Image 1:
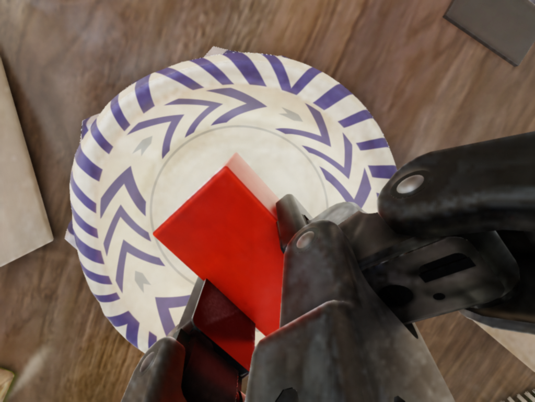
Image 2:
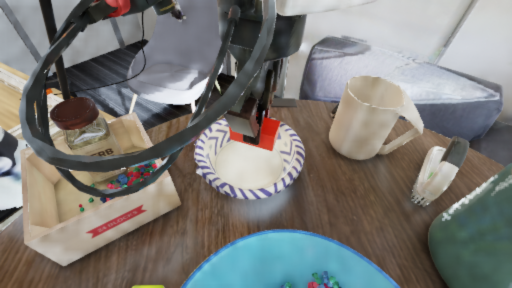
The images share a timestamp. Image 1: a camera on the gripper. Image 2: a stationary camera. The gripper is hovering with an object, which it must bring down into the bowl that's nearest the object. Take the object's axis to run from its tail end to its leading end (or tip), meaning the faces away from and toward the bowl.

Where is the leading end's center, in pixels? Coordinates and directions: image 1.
(261, 232)
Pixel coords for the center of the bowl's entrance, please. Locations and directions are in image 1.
(241, 237)
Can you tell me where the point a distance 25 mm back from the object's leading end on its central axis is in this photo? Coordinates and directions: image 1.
(261, 264)
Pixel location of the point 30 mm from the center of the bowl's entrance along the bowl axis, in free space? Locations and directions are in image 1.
(237, 270)
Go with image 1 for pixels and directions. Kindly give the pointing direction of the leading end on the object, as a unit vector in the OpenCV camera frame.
[-0.03, -0.29, 0.96]
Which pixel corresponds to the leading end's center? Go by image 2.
(254, 137)
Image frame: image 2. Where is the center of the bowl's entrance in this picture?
(250, 147)
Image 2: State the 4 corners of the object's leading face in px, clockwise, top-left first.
(237, 124), (278, 136), (272, 151), (229, 139)
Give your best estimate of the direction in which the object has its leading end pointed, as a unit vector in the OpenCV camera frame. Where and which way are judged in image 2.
[-0.05, 0.63, 0.77]
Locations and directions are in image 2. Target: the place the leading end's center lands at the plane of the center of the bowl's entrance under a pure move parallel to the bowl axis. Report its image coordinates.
(253, 142)
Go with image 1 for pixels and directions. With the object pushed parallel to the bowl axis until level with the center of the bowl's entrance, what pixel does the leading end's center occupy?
(260, 224)
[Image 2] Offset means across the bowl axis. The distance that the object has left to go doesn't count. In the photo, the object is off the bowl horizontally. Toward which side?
The right side
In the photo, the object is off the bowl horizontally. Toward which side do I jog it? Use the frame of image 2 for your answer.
The left side
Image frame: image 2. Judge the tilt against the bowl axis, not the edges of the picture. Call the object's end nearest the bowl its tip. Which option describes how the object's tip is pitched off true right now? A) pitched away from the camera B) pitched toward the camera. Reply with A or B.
A
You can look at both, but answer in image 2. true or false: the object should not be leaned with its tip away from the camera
true
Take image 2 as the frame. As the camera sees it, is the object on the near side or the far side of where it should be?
the far side
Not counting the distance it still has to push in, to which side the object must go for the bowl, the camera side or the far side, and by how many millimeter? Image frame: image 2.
To the camera side, 9.6 mm.
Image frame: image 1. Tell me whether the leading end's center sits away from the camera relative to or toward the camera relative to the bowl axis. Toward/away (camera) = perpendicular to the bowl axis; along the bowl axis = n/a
toward
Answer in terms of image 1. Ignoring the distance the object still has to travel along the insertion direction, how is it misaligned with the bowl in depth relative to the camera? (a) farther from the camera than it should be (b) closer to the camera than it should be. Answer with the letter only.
b
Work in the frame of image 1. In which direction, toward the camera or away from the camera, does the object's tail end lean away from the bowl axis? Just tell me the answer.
away
